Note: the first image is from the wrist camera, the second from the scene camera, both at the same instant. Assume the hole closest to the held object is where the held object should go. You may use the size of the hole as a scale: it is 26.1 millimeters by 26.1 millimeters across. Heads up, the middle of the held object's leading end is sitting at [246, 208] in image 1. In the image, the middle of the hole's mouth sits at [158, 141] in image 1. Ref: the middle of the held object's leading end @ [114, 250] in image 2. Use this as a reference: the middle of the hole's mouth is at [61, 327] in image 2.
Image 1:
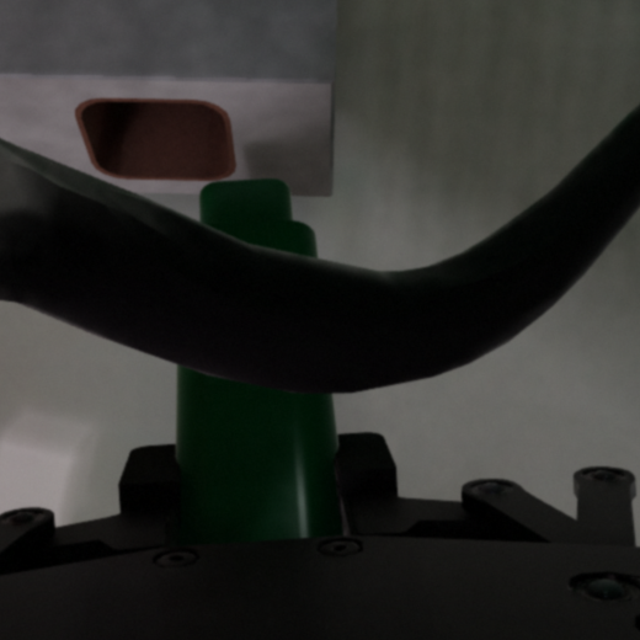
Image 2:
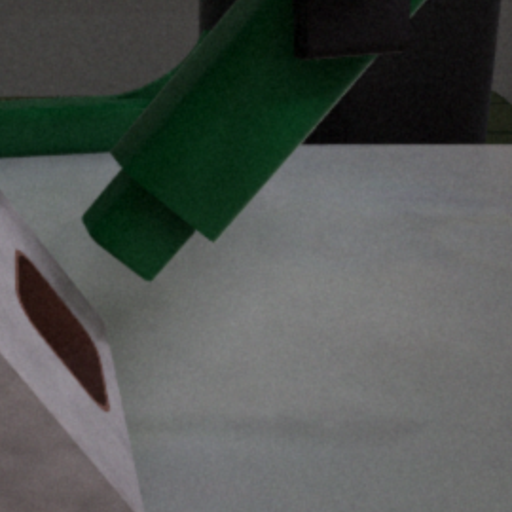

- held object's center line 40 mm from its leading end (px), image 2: [248, 92]
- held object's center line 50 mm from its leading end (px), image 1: [258, 453]
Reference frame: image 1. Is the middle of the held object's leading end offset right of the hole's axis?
yes
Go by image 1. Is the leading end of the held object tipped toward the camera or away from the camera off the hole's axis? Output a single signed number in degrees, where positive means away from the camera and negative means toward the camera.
15
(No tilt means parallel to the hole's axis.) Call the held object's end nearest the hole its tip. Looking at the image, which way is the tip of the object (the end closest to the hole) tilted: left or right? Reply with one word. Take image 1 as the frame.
left
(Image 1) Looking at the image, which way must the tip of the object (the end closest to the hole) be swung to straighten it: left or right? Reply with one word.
right
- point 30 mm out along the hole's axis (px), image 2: [199, 235]
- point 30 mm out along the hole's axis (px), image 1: [140, 287]
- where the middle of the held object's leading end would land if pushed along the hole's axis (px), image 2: [57, 288]
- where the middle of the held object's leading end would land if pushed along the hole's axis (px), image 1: [250, 145]
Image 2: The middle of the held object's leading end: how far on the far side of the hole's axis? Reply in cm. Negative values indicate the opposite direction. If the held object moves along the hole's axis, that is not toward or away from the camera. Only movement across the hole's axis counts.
1.61
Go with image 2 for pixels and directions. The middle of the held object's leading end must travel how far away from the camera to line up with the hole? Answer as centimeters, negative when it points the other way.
-1.61
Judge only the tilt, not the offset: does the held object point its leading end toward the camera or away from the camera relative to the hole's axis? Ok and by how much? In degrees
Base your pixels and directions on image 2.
0 degrees
